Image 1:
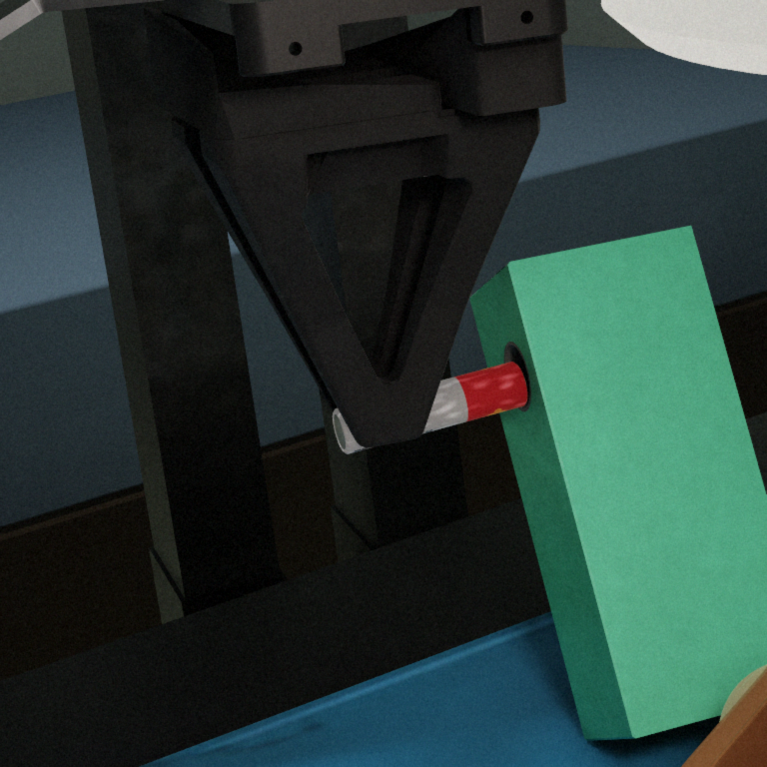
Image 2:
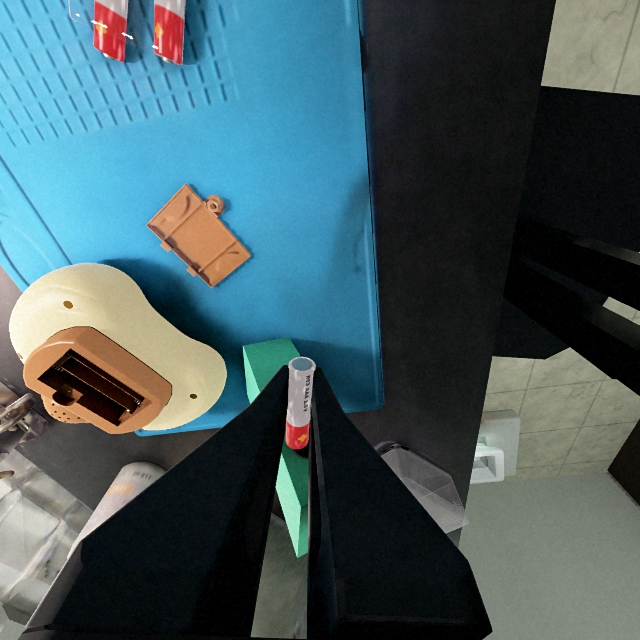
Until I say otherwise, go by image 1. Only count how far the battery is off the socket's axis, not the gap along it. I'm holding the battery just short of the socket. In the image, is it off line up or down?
down
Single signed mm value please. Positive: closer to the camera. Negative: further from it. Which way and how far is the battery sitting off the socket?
5
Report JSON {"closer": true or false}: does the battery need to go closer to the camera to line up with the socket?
{"closer": false}
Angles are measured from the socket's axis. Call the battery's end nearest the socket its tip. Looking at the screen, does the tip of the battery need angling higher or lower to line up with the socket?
Lower
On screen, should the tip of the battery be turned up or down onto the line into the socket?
down
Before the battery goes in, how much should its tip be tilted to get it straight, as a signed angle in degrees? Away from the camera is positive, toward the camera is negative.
+2°
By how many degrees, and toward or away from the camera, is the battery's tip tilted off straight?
2 degrees, toward the camera.
